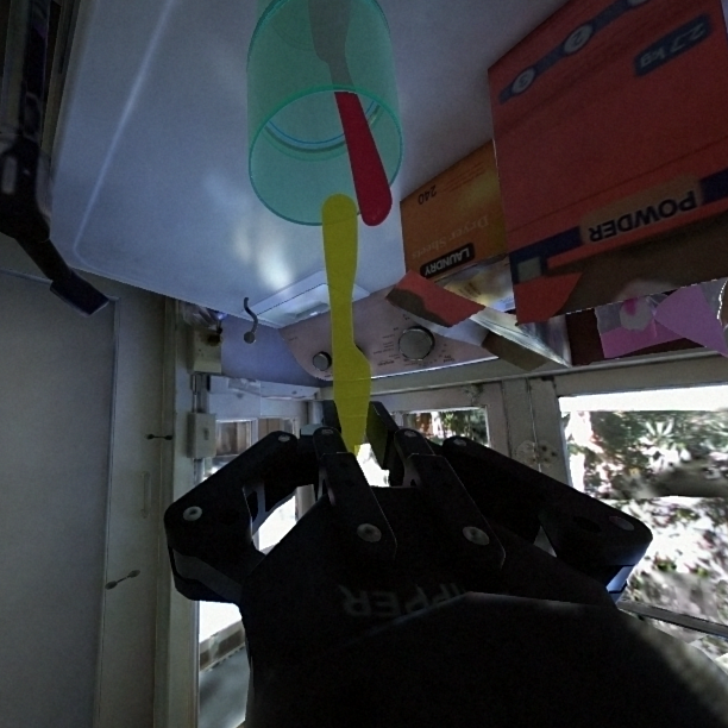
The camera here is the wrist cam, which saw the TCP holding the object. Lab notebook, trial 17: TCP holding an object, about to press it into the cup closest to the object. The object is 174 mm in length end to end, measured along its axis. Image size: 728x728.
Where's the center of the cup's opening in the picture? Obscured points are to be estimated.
(324, 174)
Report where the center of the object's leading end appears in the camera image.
(338, 194)
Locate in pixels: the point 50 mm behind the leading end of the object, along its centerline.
(341, 273)
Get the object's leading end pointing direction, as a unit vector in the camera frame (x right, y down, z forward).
[-0.03, -1.00, 0.06]
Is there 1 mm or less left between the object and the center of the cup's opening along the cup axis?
yes
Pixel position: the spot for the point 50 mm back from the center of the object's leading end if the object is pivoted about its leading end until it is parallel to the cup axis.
(343, 270)
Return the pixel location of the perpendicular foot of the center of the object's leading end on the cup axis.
(324, 174)
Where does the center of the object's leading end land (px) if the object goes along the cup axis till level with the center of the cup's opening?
(338, 194)
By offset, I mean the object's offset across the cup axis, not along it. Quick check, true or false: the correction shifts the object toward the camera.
True
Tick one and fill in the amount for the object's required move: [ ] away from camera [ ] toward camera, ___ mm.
Toward camera, 15.8 mm
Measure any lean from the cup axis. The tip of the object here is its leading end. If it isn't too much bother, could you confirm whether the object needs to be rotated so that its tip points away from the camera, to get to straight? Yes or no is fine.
Yes
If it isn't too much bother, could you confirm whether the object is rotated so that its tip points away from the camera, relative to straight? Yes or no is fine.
No
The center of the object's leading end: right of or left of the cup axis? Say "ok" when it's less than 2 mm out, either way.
right
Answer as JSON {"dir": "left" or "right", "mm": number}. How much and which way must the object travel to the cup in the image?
{"dir": "left", "mm": 7.3}
